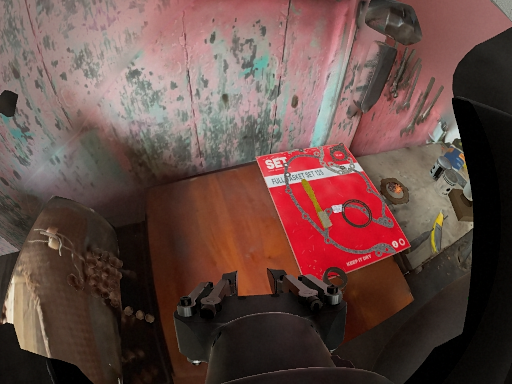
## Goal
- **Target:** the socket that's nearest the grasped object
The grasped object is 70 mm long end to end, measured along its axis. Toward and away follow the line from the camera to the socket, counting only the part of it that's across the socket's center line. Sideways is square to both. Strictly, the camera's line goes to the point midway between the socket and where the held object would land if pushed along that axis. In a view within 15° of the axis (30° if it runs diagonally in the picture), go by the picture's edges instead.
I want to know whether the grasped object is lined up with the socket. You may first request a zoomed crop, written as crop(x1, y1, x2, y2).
crop(412, 150, 512, 250)
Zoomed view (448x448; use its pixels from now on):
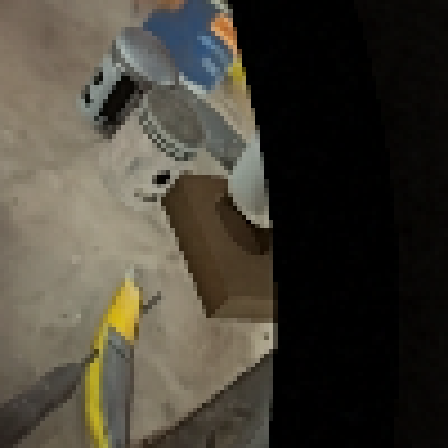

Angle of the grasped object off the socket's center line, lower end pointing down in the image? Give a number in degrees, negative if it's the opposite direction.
+9

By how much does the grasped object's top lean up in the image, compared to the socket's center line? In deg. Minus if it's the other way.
+9

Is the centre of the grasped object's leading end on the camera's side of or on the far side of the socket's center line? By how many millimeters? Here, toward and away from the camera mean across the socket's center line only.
Hard to tell from this view: somewhere between 27 mm to the camera's side and 1 mm to the far side. A closer look or another angle would help.

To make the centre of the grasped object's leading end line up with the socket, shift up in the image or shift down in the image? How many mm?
Hard to tell from this view: somewhere between 9 mm up and 6 mm down. A closer look or another angle would help.
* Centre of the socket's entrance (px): [243, 223]
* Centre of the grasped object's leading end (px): [258, 200]
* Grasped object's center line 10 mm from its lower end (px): [264, 190]
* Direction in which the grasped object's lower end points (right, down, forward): [0.09, 0.70, 0.71]

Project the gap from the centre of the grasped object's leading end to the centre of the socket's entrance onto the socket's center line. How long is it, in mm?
Hard to tell from this far: probably 4 to 91 mm. A closer look would help.
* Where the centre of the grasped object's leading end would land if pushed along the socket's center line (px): [238, 221]
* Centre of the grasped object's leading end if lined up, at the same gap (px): [262, 201]
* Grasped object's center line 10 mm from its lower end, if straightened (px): [266, 191]
